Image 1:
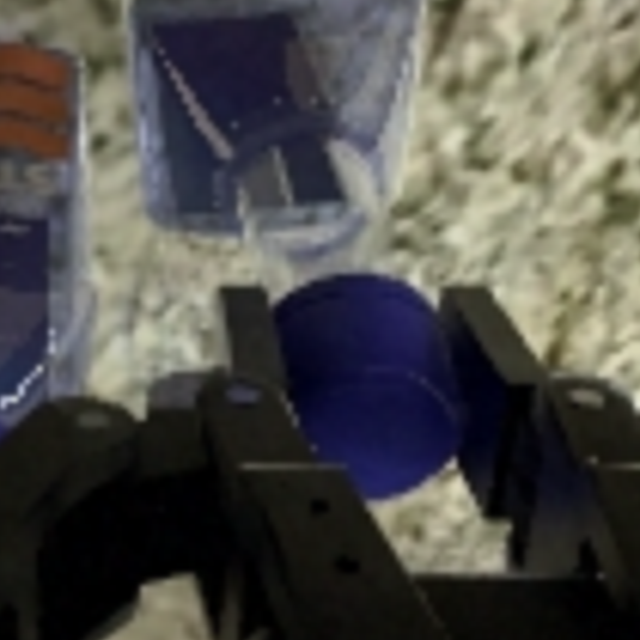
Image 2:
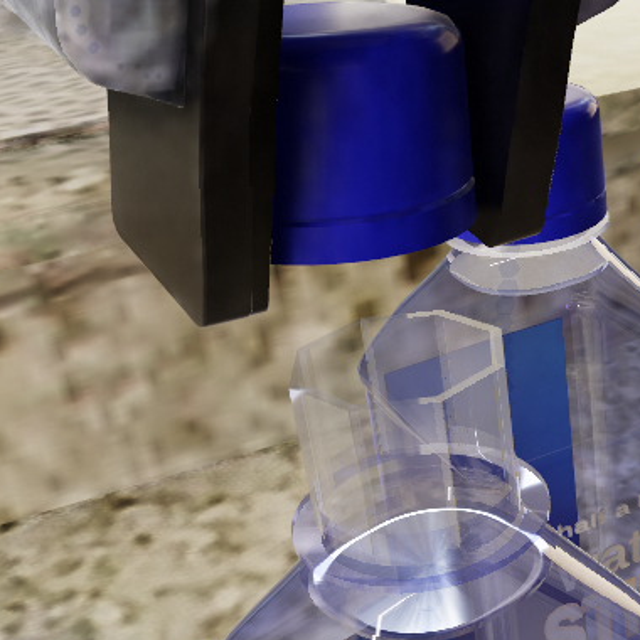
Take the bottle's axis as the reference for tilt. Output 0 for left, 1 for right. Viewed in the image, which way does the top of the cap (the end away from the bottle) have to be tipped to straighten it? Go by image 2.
0
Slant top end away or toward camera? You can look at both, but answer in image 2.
toward
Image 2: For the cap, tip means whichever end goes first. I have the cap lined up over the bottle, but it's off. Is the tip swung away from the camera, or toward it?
Toward the camera.
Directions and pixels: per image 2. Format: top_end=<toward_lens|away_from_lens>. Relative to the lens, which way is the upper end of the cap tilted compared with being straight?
top_end=away_from_lens
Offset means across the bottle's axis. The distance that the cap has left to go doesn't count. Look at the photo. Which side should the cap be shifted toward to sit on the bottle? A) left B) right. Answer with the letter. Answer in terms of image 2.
B
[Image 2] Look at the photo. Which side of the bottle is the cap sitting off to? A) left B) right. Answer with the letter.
A
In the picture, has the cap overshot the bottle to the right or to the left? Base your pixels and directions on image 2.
It has overshot to the left.
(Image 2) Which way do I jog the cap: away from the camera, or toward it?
toward
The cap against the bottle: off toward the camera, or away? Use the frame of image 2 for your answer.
away
